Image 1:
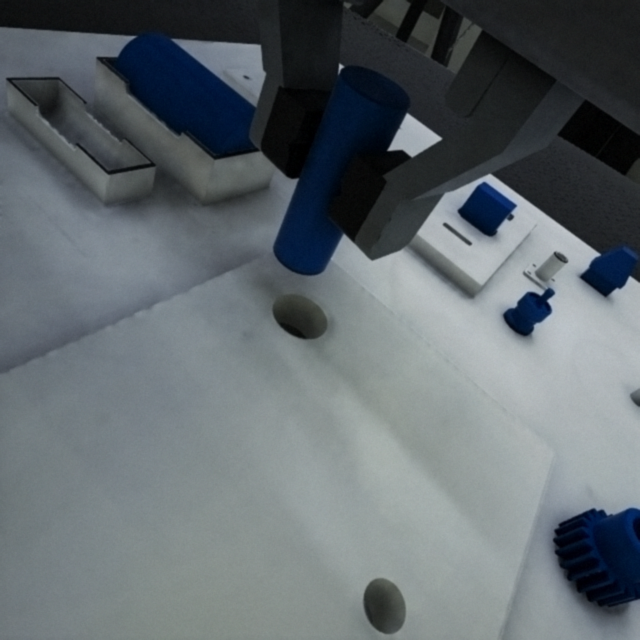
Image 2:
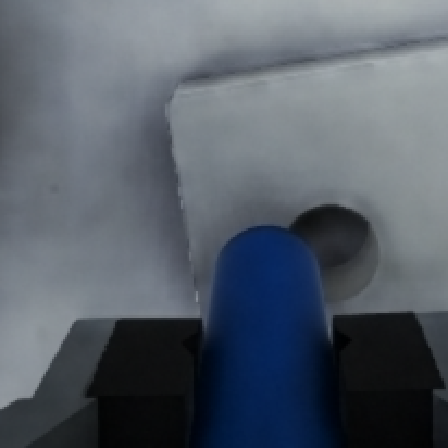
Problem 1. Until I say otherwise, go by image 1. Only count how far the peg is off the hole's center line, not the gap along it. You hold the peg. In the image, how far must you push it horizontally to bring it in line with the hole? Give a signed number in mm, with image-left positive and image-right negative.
-8 mm
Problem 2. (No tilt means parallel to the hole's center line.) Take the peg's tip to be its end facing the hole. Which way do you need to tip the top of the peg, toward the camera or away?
away
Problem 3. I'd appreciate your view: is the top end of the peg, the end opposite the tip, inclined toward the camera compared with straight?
Yes
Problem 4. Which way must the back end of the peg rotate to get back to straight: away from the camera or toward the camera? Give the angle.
Away from the camera, 4°
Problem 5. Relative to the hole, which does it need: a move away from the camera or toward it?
toward
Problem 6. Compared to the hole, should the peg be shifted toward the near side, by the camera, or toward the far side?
Toward the near side, 8 mm.
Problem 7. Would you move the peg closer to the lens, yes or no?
Yes
